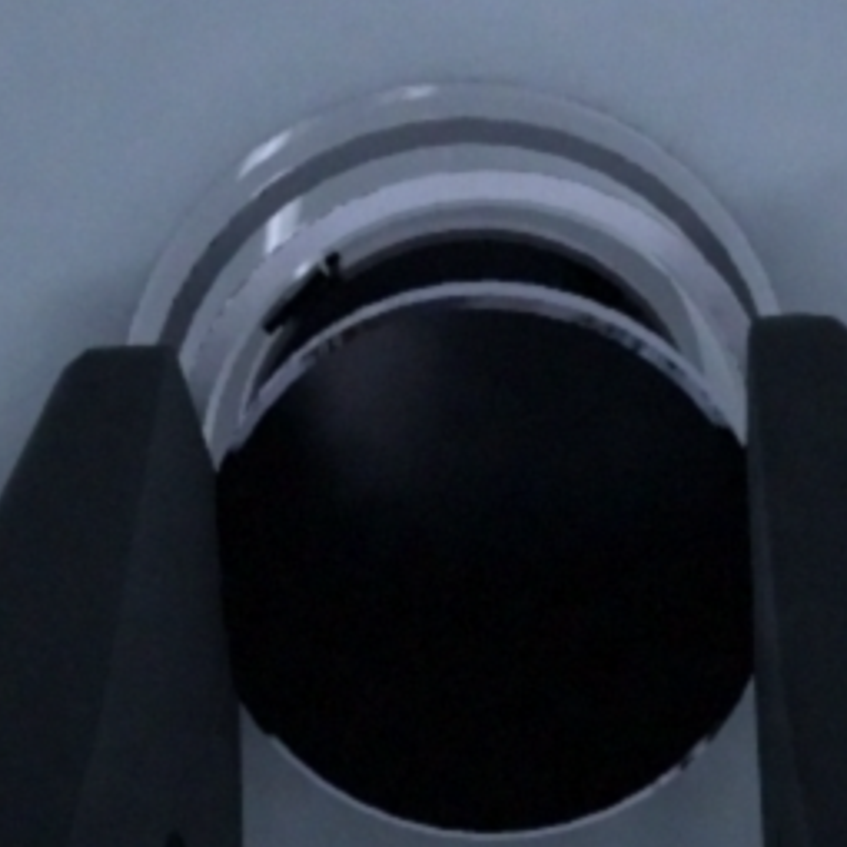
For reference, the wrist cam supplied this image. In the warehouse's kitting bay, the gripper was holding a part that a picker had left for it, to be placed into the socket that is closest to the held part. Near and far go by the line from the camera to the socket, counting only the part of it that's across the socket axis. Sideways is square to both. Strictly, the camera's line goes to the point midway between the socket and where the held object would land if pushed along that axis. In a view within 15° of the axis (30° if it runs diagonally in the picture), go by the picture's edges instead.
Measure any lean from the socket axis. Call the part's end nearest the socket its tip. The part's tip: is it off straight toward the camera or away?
Away, by 5°.
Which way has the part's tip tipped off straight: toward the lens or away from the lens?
Away from the lens, by 5°.
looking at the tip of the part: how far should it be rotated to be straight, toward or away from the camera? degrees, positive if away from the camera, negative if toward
-5°
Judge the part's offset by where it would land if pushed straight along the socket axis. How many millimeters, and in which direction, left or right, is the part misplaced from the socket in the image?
0.7 mm, left
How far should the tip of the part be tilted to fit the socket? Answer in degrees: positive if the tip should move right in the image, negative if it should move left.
-9°
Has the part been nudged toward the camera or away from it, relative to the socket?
Toward it
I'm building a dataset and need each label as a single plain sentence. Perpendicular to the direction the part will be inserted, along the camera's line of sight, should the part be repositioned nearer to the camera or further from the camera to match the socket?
It should be repositioned further from the camera.
